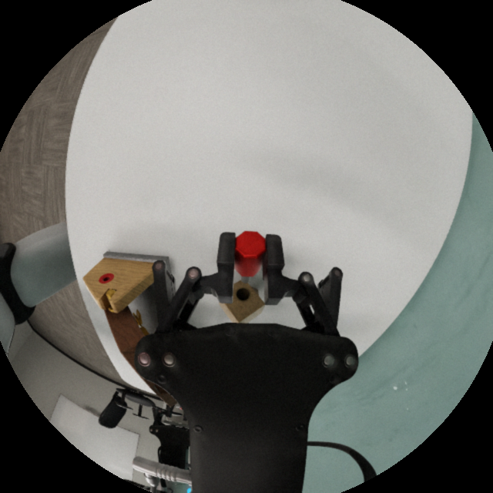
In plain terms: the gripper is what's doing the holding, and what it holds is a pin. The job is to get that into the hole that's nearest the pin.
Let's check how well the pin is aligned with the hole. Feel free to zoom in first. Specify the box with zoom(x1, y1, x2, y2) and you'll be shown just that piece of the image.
zoom(210, 230, 310, 330)
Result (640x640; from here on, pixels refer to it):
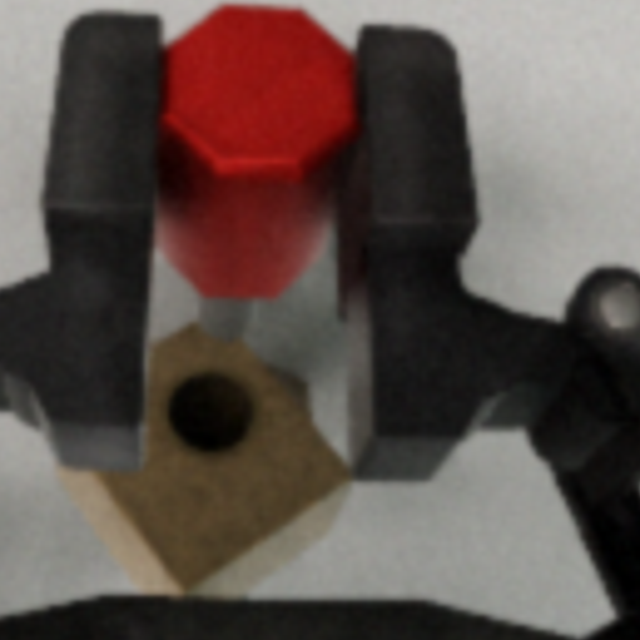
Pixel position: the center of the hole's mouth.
[211, 411]
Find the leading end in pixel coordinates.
[225, 316]
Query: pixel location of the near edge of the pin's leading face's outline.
[220, 343]
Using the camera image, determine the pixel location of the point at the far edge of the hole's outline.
[217, 373]
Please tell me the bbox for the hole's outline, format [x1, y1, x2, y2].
[167, 373, 253, 451]
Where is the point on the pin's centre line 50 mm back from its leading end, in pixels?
[257, 112]
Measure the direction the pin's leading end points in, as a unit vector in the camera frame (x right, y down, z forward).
[-0.06, 0.49, 0.87]
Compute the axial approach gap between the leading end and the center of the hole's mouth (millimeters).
28 mm
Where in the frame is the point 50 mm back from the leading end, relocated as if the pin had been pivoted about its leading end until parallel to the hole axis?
[269, 31]
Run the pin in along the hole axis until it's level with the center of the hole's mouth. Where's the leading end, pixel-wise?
[210, 410]
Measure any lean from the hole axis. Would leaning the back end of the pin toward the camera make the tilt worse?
Yes
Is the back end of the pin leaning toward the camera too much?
Yes
